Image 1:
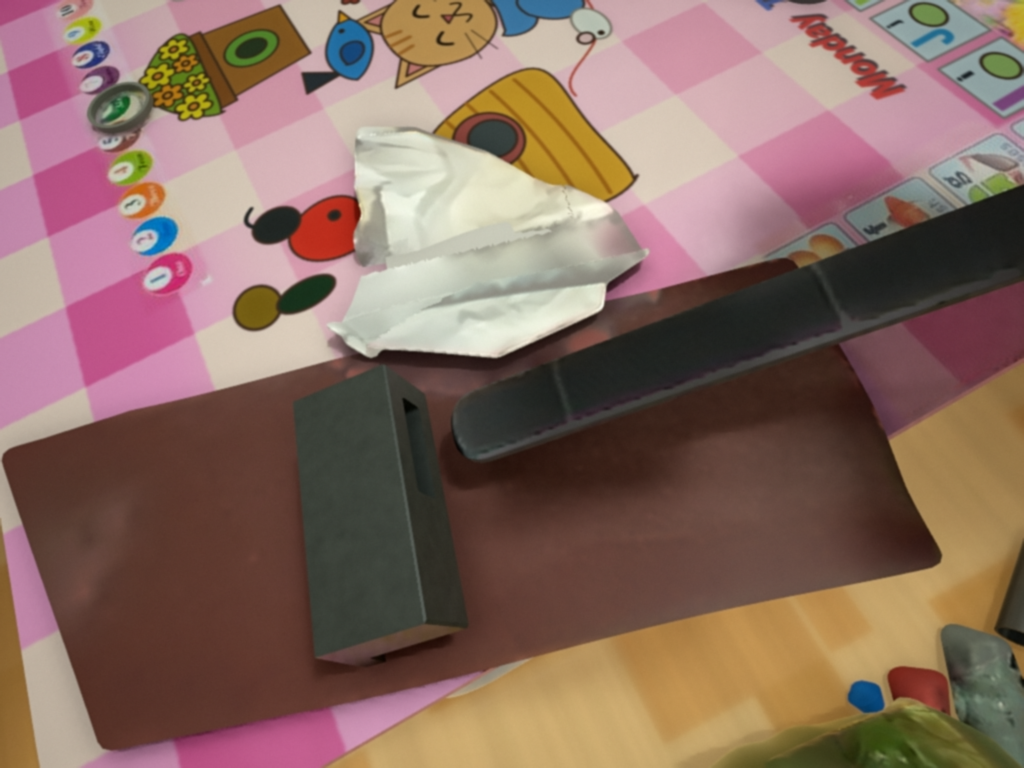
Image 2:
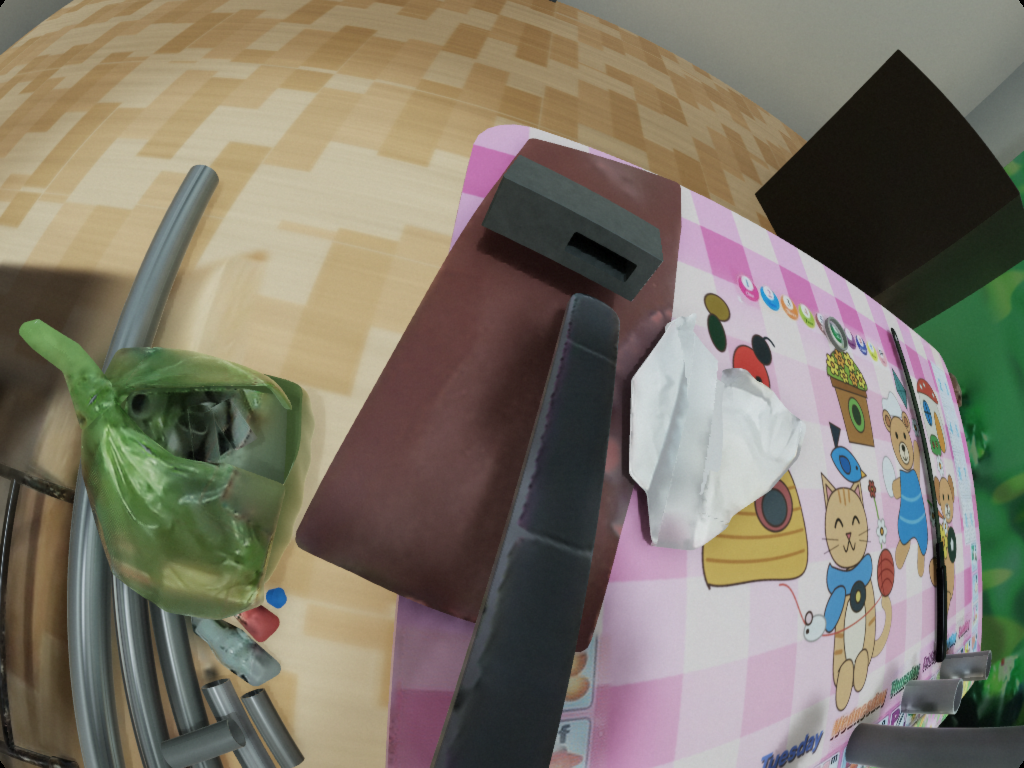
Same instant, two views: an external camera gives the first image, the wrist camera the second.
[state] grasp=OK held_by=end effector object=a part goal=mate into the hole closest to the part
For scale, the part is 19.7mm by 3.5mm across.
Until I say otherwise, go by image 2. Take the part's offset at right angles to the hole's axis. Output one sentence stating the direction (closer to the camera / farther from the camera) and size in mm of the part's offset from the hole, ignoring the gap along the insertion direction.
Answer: The part is 16.6 mm farther from the camera.
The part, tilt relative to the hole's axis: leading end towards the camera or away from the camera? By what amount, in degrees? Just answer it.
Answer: Away, 4°
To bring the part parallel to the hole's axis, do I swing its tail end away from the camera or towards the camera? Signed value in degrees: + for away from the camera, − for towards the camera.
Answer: 4
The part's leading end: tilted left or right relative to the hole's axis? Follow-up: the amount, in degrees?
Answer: Right, 1°
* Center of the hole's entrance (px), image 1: [418, 447]
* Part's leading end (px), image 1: [454, 434]
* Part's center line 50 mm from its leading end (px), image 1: [632, 370]
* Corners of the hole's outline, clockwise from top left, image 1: [401, 396], [418, 407], [435, 499], [418, 491]
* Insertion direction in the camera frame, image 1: [-0.91, 0.35, 0.23]
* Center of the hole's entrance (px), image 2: [600, 257]
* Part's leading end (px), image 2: [596, 302]
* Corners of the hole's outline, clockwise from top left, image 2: [575, 231], [637, 265], [624, 283], [563, 250]
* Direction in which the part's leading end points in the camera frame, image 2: [0.24, -0.65, 0.72]
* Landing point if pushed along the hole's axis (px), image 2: [596, 296]
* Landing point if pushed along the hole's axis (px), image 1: [441, 439]
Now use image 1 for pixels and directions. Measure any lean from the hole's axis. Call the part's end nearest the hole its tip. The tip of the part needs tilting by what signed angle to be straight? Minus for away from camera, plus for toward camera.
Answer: +4°
